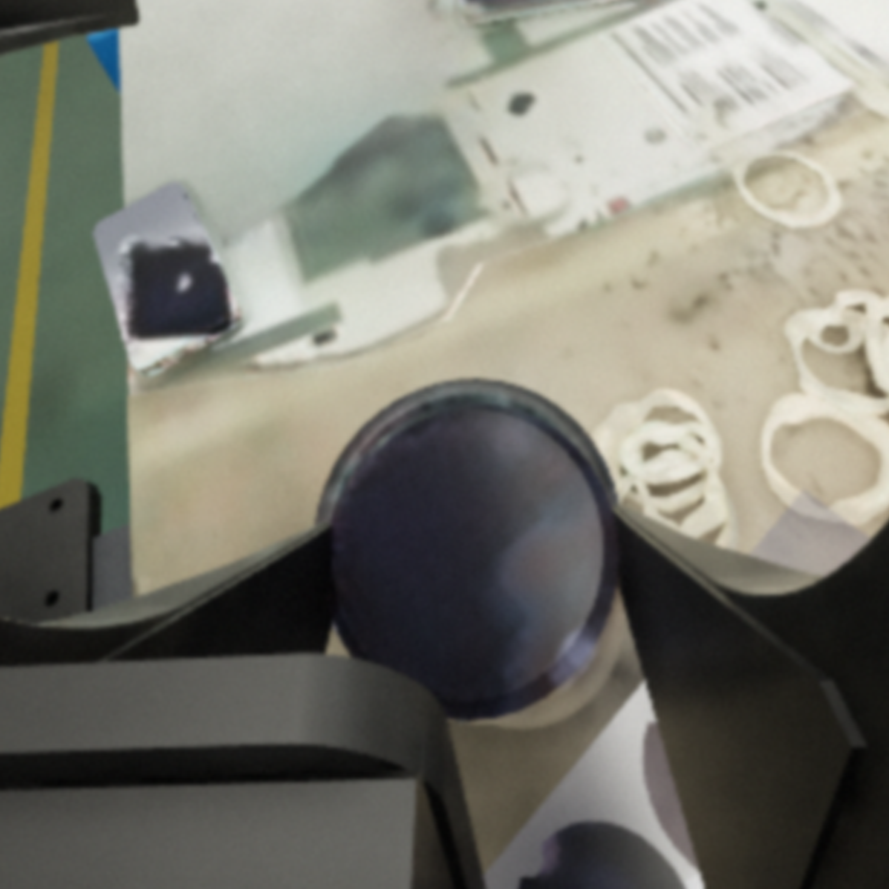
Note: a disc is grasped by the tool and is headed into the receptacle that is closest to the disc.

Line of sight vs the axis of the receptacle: 20°
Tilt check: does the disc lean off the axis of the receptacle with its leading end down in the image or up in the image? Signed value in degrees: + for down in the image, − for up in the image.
-1
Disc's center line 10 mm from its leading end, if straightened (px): (466, 542)
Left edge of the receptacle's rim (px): (330, 526)
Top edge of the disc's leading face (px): (471, 423)
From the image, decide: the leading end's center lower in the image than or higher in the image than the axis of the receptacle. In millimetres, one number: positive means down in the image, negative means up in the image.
10.5
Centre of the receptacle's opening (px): (459, 517)
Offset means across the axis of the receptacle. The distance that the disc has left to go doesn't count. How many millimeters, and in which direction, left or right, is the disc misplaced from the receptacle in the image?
4.9 mm, right
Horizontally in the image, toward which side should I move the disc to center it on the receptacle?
The left.
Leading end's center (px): (475, 555)
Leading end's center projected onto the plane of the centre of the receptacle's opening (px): (482, 565)
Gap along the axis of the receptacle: 8.6 mm
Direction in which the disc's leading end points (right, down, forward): [0.23, 0.57, 0.79]
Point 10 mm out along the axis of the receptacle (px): (450, 504)
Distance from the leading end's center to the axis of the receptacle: 11.6 mm
